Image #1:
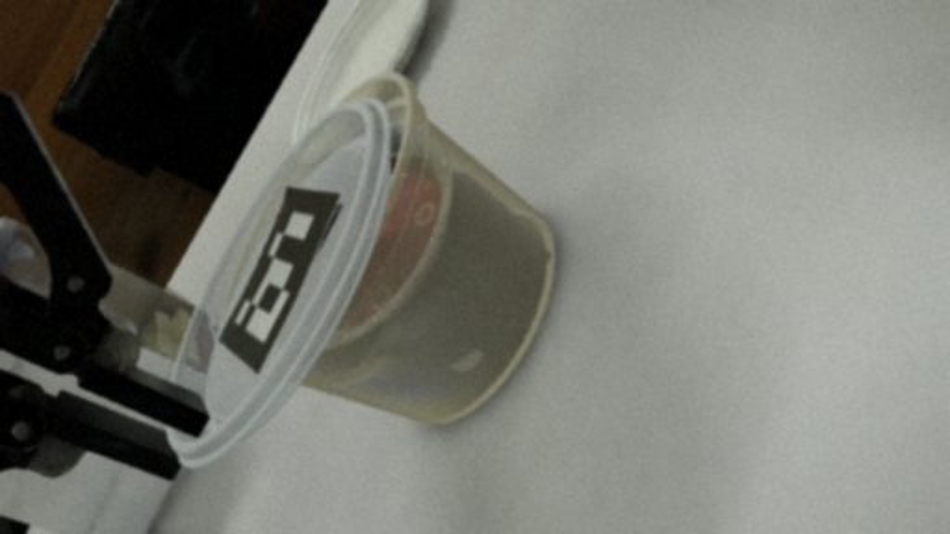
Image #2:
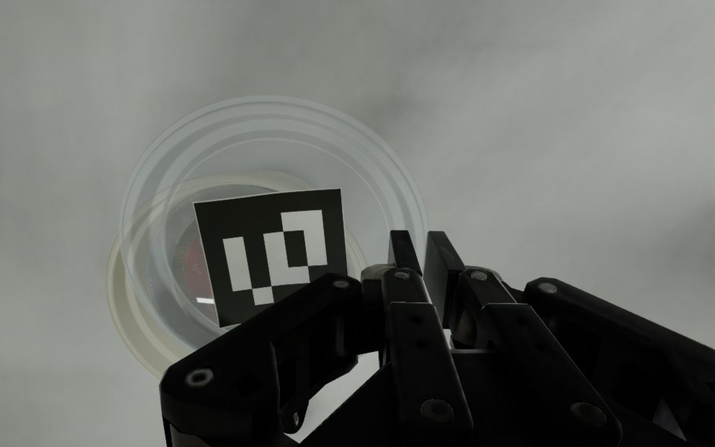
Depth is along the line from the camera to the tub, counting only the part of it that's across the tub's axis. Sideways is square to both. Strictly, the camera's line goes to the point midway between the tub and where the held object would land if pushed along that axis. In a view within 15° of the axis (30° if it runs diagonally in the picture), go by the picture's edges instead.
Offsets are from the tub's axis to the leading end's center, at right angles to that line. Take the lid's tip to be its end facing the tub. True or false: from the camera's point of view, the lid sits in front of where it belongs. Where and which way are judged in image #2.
True

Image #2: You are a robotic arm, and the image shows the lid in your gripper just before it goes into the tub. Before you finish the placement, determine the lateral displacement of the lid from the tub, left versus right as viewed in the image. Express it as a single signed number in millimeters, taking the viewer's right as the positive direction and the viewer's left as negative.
+6 mm
